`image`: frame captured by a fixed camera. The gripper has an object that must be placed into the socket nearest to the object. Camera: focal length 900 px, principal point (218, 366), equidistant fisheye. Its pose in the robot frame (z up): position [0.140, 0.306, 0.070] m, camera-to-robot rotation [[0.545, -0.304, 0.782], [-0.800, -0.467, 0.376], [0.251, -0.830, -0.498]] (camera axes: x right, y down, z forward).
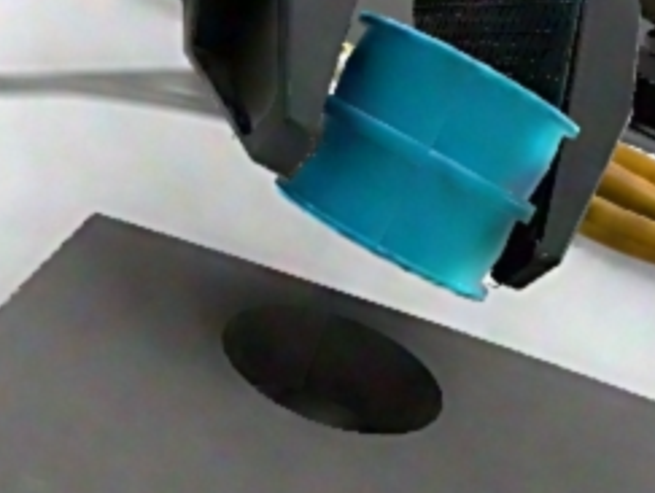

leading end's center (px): (380, 238)
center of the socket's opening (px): (334, 364)
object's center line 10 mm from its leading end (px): (436, 135)
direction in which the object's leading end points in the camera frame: [-0.44, 0.84, 0.33]

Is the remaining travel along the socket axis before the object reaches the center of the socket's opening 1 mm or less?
no
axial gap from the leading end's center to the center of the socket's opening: 1.28 cm
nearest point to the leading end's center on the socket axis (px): (380, 238)
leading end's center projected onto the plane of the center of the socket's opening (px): (334, 363)
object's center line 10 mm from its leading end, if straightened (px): (418, 130)

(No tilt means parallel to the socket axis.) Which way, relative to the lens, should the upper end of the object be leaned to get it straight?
Toward the lens

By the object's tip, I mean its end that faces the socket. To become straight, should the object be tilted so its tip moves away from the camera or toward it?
It should be tilted so its tip moves away from the camera.

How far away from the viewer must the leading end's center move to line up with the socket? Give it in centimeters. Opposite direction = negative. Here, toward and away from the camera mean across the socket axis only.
0.00

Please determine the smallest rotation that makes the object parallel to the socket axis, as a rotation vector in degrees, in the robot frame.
[-5, -14, 0]

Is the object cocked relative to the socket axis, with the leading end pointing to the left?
yes

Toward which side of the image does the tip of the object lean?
Left

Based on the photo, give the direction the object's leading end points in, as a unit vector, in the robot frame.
[-0.24, 0.08, -0.97]
